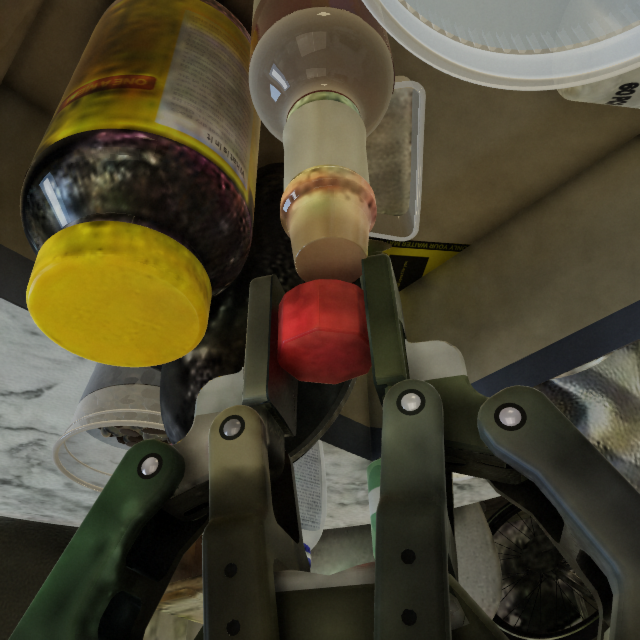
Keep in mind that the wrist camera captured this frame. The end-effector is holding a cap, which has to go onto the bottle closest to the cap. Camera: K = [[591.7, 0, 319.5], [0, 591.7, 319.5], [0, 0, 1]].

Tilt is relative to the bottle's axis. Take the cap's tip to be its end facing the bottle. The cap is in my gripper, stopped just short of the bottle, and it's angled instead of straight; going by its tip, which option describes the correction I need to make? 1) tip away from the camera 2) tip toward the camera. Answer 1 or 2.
1
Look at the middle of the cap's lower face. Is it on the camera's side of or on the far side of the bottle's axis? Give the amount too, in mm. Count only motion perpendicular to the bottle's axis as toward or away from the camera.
far side, 9.4 mm
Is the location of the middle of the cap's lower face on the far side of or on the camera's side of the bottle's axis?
far side
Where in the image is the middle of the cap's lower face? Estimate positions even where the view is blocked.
(326, 310)
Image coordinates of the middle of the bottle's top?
(330, 264)
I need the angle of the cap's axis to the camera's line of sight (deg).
53°
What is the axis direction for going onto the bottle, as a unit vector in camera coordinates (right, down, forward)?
[-0.03, -0.77, 0.64]
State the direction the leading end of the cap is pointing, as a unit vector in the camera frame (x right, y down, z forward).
[-0.02, -0.81, 0.59]
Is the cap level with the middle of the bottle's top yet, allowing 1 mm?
no
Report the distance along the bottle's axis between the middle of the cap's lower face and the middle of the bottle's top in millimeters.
7.0 mm
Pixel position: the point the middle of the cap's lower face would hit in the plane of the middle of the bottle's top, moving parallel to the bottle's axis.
(325, 289)
